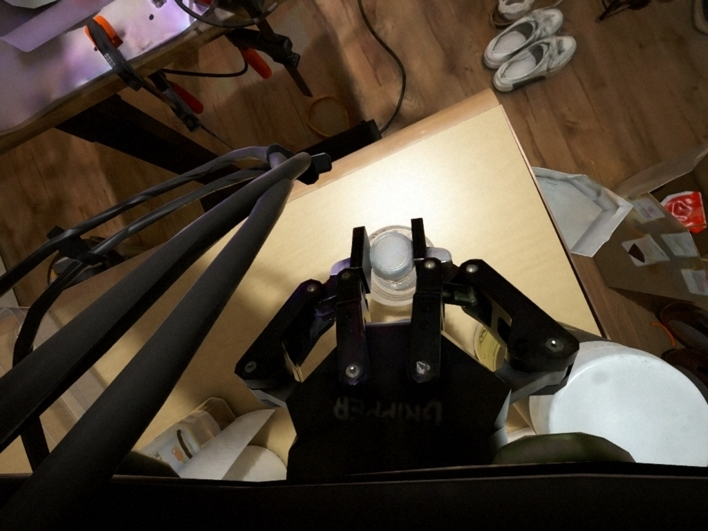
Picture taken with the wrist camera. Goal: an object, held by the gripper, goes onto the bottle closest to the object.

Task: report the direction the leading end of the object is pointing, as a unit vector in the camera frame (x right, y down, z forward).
[0.23, 0.25, 0.94]

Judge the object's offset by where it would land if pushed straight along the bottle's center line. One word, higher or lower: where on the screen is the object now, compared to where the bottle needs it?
higher

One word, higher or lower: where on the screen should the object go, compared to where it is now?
lower

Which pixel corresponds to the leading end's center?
(393, 257)

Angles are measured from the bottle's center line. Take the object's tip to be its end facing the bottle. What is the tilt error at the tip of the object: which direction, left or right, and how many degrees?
Right, 5°

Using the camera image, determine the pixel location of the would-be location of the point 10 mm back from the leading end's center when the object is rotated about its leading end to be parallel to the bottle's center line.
(392, 257)

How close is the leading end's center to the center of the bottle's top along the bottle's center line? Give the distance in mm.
Can't tell exactly from nearly end-on: probably 5 to 28 mm. A look from the side would help.

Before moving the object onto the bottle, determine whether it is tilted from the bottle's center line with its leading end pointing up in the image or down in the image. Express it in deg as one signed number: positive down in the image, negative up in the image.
15

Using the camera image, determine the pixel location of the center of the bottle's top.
(394, 266)
